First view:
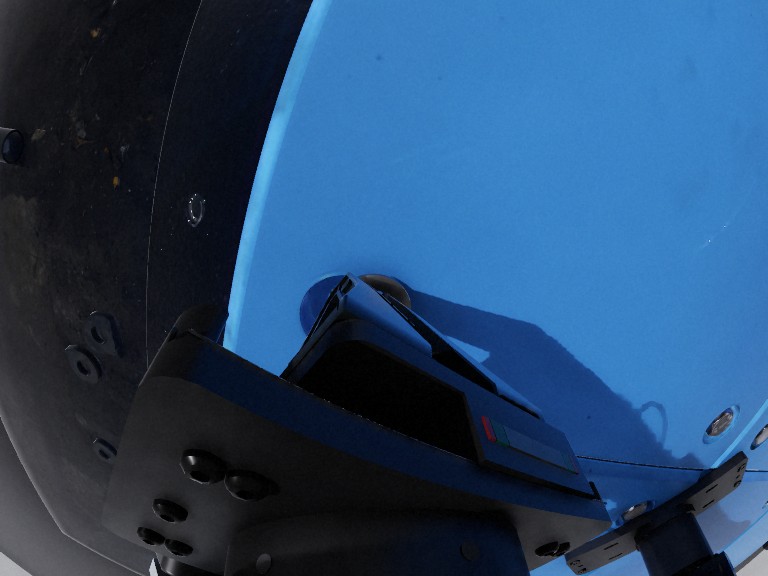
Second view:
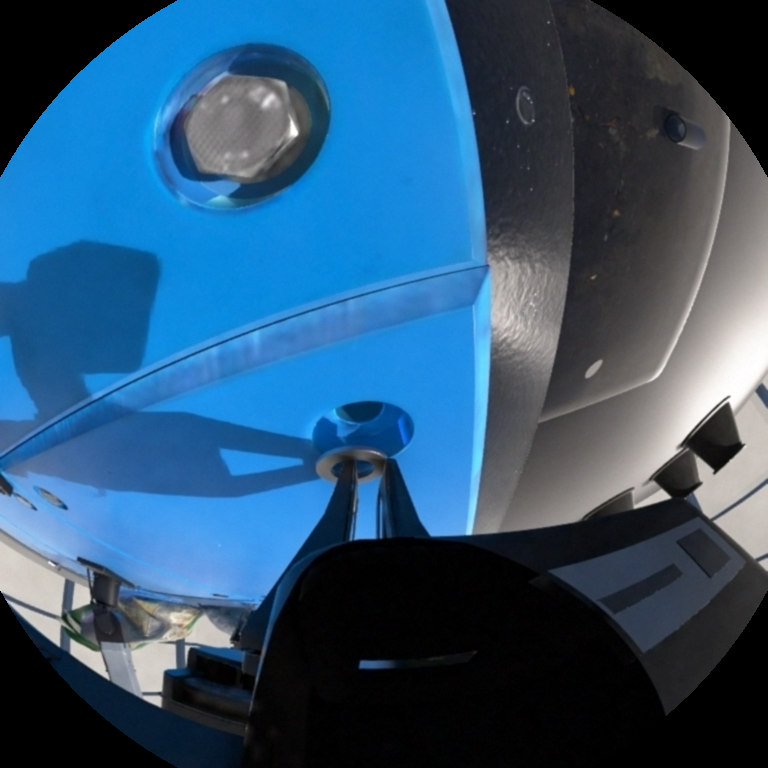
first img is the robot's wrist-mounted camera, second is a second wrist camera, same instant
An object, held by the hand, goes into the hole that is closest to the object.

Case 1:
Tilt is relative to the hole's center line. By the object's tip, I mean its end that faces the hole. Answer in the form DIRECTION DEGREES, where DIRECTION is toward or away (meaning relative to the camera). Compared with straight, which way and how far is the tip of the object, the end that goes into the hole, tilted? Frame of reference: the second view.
toward 3
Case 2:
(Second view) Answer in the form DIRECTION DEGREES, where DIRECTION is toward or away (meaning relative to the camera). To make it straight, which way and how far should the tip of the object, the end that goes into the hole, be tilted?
away 3
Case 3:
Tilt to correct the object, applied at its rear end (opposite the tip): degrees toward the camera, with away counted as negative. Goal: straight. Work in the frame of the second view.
3°
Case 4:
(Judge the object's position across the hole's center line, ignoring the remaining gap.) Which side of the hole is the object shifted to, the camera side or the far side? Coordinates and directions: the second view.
The far side, 13 mm.
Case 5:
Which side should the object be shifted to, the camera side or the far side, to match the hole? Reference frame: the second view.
The camera side, 13 mm.
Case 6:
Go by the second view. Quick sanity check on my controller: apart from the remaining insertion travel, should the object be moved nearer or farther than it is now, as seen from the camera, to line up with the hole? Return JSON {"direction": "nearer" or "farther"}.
{"direction": "nearer"}
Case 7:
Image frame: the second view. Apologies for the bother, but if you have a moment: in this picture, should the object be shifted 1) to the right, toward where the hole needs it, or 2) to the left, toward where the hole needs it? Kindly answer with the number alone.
1
